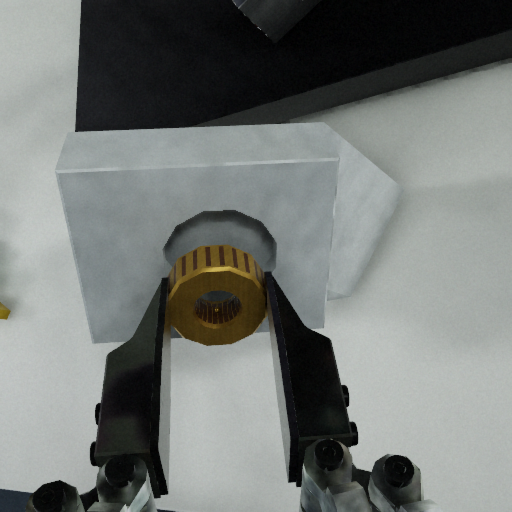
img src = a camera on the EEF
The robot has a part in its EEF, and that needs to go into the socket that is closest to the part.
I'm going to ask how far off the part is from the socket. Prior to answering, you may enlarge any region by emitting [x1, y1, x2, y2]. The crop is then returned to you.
[90, 160, 330, 400]
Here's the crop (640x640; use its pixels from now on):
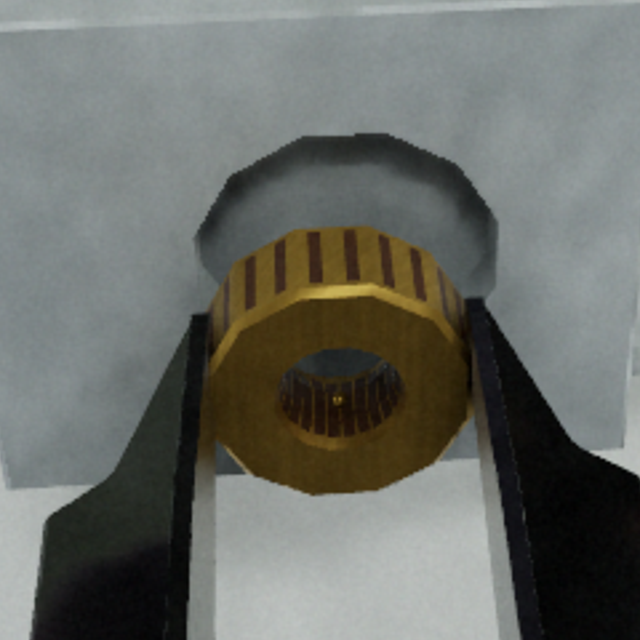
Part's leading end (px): (335, 328)
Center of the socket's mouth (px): (348, 262)
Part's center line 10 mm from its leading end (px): (339, 387)
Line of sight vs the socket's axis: 37 degrees
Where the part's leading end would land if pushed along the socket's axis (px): (333, 300)
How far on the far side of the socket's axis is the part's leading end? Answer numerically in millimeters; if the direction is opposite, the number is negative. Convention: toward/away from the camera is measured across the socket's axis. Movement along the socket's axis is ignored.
5.2
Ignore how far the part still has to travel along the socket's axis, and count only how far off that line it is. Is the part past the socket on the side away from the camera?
Yes
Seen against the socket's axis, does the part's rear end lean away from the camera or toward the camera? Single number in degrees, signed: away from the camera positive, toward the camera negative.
-1
